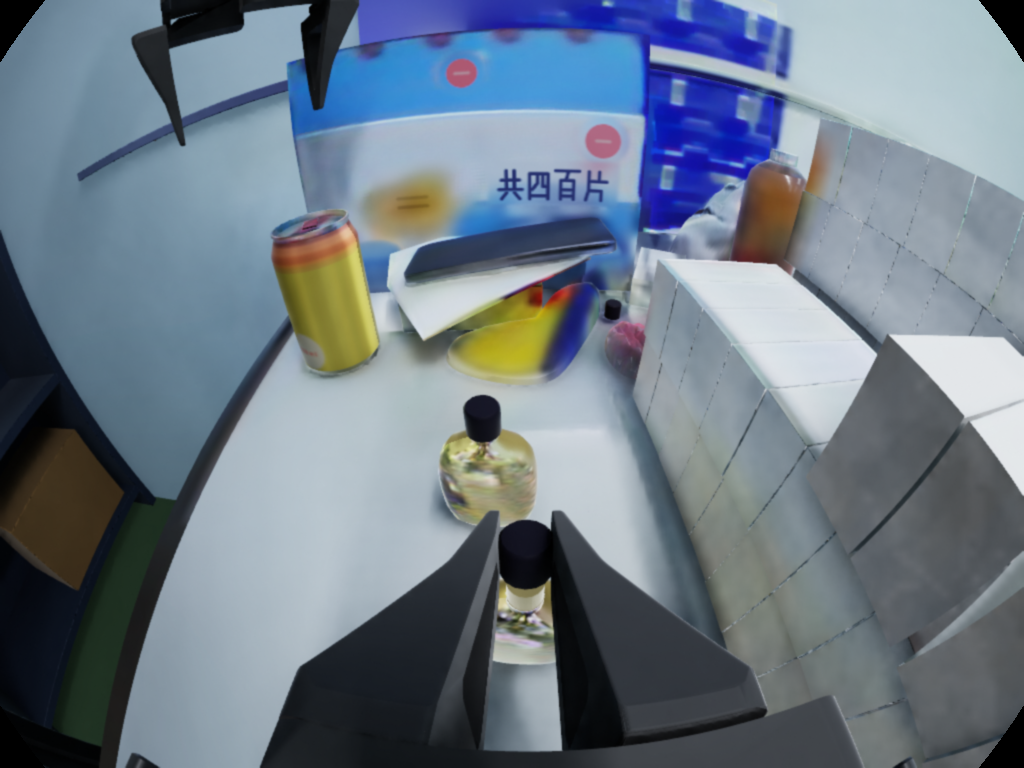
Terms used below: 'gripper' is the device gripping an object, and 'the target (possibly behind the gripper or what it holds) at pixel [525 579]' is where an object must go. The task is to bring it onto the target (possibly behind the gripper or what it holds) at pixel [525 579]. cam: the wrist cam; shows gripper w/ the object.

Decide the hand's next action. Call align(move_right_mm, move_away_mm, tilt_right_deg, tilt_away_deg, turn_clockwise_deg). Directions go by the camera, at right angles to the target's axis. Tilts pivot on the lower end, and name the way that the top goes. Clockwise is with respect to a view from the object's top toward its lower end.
align(0.0, -1.9, 0, -13, 0)
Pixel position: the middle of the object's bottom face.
(525, 569)
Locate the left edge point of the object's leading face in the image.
(499, 568)
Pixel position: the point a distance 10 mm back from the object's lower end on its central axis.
(526, 546)
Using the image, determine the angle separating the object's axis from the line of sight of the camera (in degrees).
38
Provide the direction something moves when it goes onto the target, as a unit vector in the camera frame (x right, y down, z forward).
[0.02, 0.77, 0.64]
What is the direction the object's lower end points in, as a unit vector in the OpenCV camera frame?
[0.01, 0.89, 0.45]
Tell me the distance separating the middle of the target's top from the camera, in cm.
12.4 cm
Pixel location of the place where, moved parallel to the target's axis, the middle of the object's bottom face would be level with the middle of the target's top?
(525, 573)
